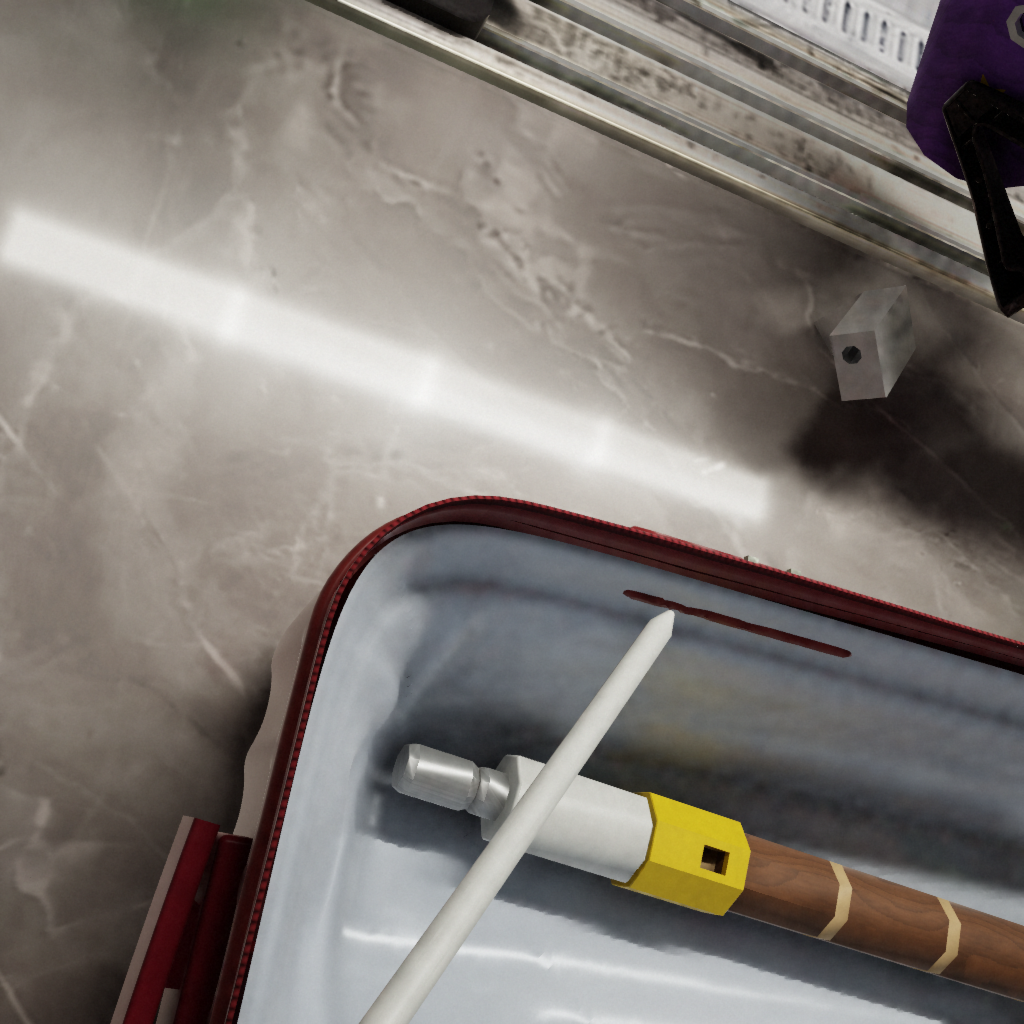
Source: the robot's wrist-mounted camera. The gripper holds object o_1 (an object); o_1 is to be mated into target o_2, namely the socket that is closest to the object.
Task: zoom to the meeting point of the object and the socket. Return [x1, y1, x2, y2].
[500, 220, 1020, 740]
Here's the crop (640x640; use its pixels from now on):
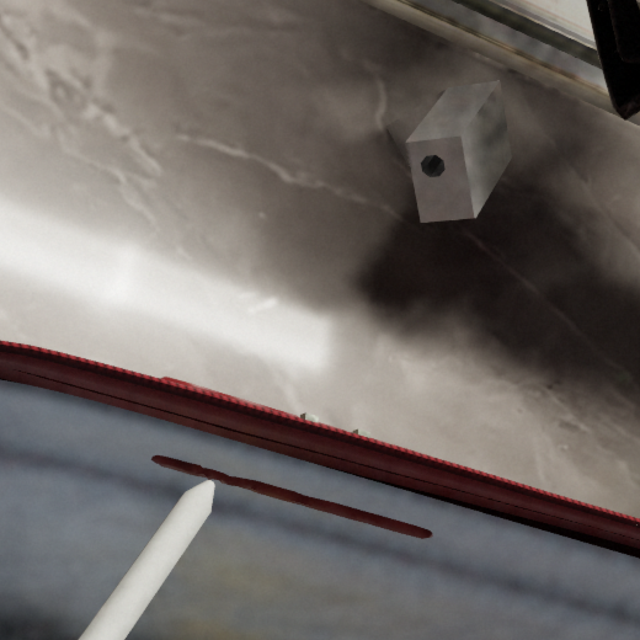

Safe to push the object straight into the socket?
No. Move the object 3.0 mm left and 5.7 mm down in the image. Then slide it straight in.
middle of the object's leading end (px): (210, 483)
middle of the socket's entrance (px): (432, 166)
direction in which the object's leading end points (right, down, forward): [0.47, -0.45, 0.76]
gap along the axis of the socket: 183.5 mm
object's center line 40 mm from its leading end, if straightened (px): (121, 608)
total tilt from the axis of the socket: 2°
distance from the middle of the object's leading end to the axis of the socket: 6.4 mm
